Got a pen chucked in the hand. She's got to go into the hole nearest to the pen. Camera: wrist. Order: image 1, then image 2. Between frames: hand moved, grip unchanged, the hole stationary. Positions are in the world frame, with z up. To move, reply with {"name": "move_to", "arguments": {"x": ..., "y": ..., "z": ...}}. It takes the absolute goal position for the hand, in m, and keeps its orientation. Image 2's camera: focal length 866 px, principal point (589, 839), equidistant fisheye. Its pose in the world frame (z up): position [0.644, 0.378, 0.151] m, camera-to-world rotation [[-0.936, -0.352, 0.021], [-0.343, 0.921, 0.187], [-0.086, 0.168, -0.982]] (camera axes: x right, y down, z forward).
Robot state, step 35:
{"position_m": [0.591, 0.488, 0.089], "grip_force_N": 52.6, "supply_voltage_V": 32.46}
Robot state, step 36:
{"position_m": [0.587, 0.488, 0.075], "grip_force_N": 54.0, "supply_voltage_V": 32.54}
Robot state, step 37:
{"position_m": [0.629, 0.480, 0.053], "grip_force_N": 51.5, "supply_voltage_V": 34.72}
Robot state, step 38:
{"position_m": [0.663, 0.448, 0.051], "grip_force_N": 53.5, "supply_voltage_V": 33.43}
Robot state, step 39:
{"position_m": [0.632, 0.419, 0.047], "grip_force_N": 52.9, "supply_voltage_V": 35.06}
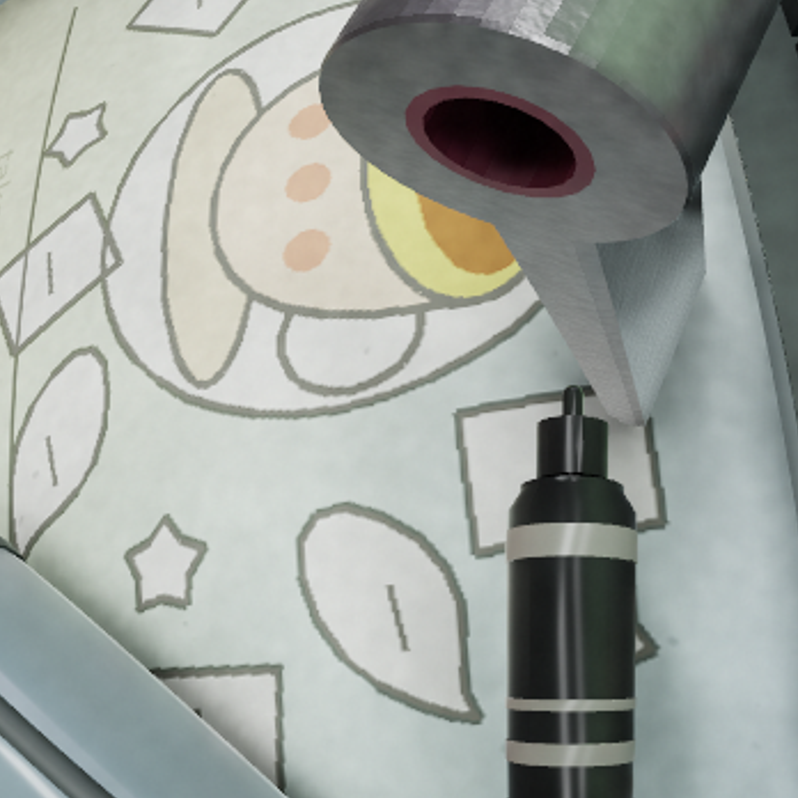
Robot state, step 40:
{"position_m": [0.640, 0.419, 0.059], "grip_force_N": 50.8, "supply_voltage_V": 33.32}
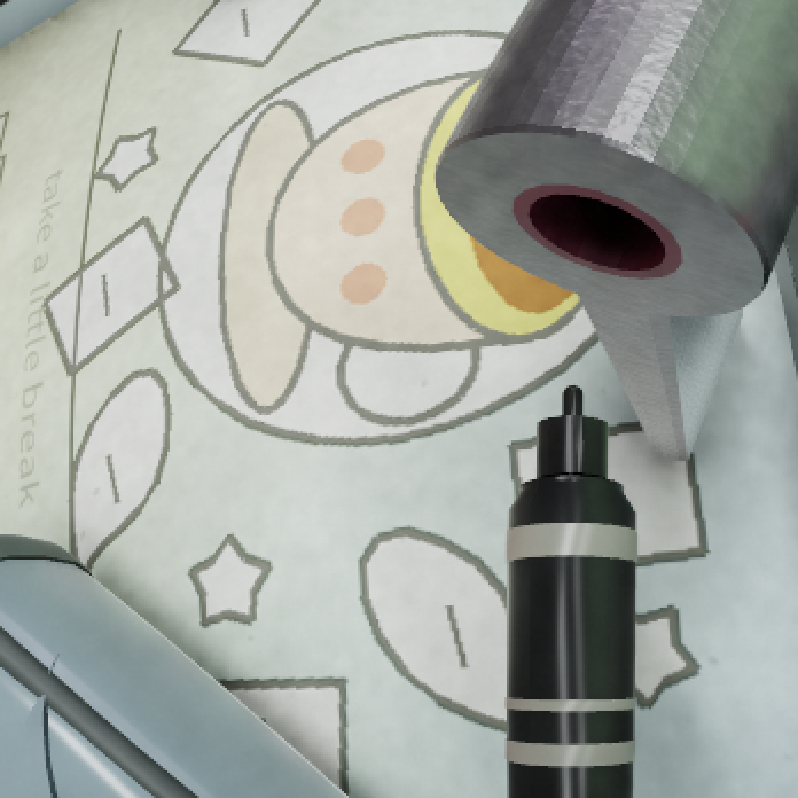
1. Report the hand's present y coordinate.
0.419 m

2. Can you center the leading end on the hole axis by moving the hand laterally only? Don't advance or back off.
{"name": "move_to", "arguments": {"x": 0.642, "y": 0.419, "z": 0.067}}

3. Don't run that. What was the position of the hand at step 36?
[0.587, 0.488, 0.075]
